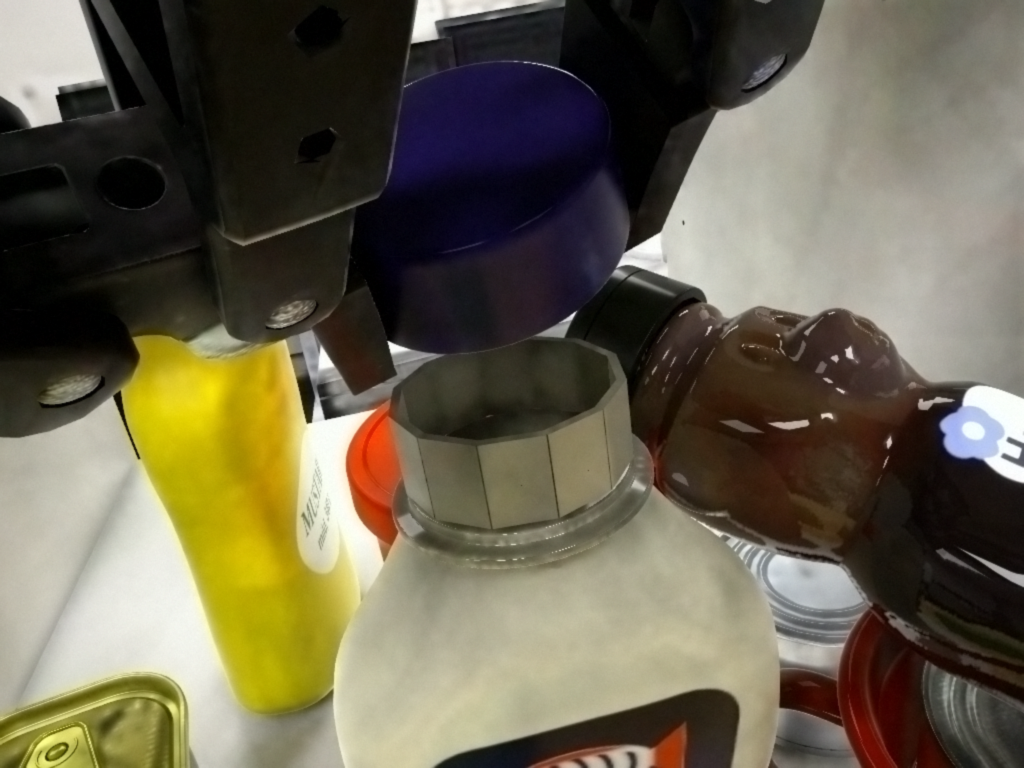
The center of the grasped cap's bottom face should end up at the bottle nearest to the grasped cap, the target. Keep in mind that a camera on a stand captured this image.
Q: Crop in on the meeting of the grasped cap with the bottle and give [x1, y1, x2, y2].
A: [250, 70, 740, 560]
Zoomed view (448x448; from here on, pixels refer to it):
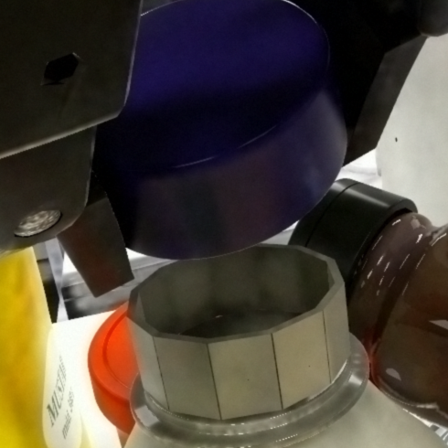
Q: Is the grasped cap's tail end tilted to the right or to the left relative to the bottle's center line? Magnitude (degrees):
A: 7 degrees left
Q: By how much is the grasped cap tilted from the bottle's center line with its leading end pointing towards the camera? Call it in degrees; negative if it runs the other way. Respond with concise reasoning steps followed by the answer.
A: If it were straight, the grasped cap would be seen about 75° from end-on
It's seen about 51° from end-on
Its tail end leans 75 - 51 = 24° nearer to the camera, so its leading end points further from the camera
Final answer: -24
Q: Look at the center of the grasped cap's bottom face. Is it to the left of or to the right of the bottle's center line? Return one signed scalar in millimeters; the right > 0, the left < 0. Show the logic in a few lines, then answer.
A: Leading end at [216, 161], bottle at [233, 286]
Gap along the axis ≈ 19.7 mm
Pushed straight on, it lands at [235, 276]
Its miss has a component of 3.2 px to the right
Scale that way ≈ 6.14 px/mm
Offset = 3.2 / 6.14 = 0.5 mm
Final answer: 0.5
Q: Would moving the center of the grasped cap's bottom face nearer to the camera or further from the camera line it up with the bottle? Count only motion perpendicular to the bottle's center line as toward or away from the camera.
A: Nearer
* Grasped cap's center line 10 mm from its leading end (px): [199, 109]
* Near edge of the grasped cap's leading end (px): [240, 254]
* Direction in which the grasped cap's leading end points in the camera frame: [0.22, 0.63, 0.74]
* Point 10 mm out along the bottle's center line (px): [224, 228]
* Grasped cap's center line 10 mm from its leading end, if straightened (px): [205, 96]
